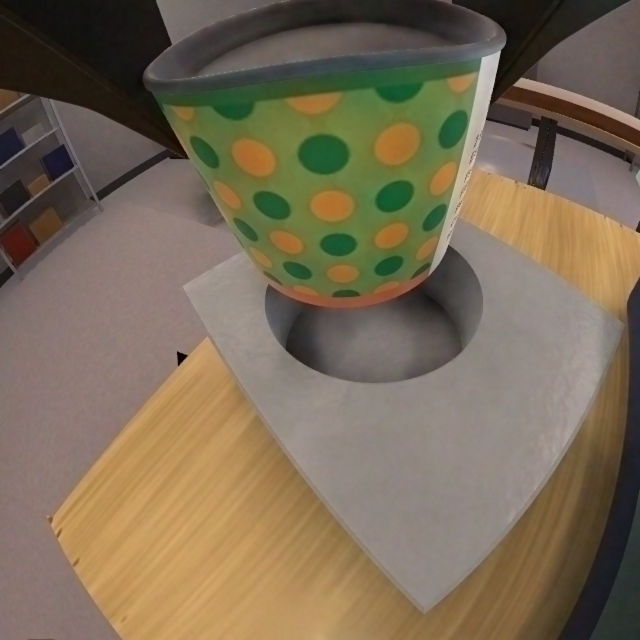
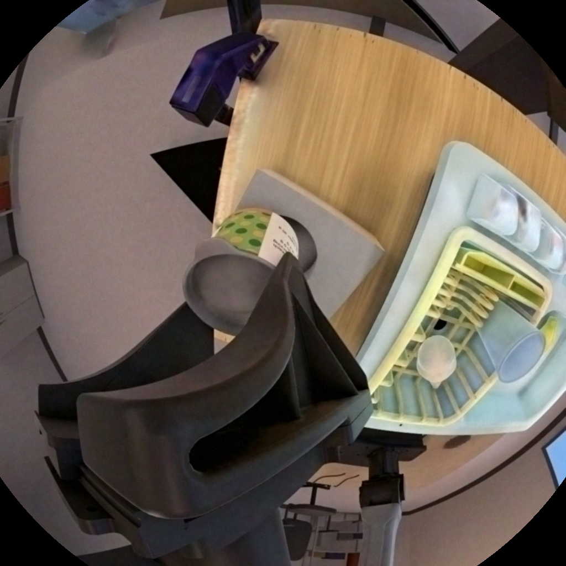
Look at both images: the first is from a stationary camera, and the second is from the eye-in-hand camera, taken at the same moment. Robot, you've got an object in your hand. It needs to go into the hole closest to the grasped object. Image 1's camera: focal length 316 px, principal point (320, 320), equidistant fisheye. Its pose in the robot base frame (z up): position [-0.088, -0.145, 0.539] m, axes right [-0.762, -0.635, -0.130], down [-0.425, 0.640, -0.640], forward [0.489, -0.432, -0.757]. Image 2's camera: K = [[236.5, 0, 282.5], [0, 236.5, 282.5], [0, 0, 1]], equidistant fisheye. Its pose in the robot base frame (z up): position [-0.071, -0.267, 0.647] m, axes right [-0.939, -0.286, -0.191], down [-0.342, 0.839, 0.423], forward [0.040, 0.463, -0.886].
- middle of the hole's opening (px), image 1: (373, 284)
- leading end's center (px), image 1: (345, 215)
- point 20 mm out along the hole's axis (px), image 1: (372, 225)
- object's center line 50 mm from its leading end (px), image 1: (322, 43)
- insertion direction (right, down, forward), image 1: [0.13, 0.64, 0.76]
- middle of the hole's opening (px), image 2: (276, 255)
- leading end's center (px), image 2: (256, 246)
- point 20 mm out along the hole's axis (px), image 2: (270, 264)
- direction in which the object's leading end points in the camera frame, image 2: [0.10, -0.64, 0.76]
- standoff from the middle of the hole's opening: 15.1 mm
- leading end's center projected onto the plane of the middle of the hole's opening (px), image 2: (262, 241)
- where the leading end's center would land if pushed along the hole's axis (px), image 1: (349, 255)
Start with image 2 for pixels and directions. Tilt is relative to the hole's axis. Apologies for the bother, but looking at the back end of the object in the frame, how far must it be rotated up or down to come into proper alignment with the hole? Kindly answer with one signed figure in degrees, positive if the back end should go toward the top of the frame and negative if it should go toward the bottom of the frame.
+14°
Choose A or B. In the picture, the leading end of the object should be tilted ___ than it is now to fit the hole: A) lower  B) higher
A
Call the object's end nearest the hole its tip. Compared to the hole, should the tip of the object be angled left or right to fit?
Right.
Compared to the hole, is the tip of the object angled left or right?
Left.
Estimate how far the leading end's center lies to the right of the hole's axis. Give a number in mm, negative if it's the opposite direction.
-11.1
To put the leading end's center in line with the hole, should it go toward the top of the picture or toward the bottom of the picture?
down
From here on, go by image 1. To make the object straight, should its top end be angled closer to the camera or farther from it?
It should be angled farther from the camera.
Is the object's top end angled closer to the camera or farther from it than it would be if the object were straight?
It's angled closer to the camera.
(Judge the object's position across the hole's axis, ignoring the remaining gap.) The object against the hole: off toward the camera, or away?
away
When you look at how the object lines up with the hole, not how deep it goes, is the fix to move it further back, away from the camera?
No
